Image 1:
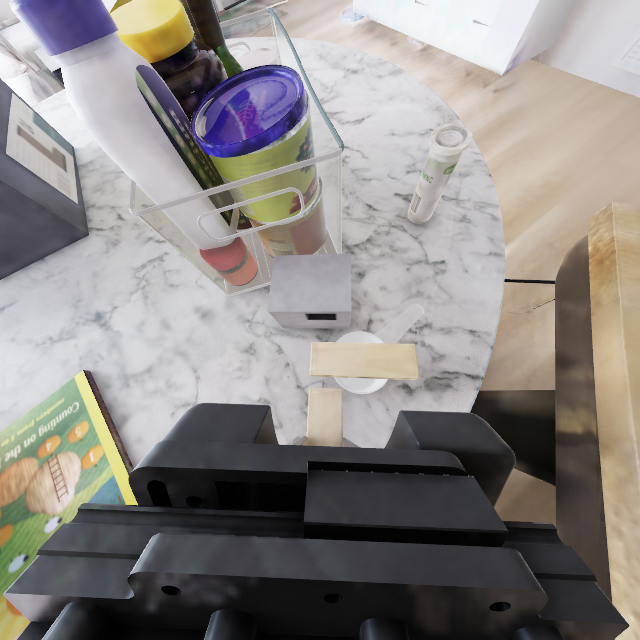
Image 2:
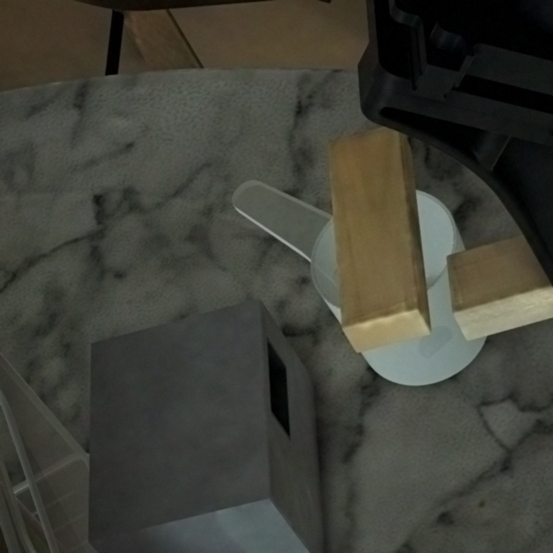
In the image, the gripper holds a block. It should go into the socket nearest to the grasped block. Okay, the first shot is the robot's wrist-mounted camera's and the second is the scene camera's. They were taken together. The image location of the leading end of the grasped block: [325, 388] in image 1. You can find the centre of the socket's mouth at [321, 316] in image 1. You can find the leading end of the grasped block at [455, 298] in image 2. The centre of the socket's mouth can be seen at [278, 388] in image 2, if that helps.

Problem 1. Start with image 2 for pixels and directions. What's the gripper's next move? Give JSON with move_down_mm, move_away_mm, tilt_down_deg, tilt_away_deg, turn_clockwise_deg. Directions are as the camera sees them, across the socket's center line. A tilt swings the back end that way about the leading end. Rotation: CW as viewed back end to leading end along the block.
{"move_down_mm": 13.5, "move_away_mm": 6.4, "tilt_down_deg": 1, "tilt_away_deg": 1, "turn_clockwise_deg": -5}

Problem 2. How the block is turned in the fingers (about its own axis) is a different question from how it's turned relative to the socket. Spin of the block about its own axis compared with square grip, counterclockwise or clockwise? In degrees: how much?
1° counterclockwise
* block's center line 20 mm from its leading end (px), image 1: [324, 417]
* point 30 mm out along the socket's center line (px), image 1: [319, 348]
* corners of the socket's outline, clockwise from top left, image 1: [305, 313], [335, 313], [336, 319], [308, 319]
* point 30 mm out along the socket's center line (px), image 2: [368, 366]
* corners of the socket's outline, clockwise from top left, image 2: [267, 340], [285, 367], [289, 437], [271, 410]
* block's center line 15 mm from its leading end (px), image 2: [502, 285]
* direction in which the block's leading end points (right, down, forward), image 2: [-0.92, 0.27, 0.26]
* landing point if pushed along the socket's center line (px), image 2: [262, 348]
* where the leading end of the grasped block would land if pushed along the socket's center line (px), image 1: [327, 311]
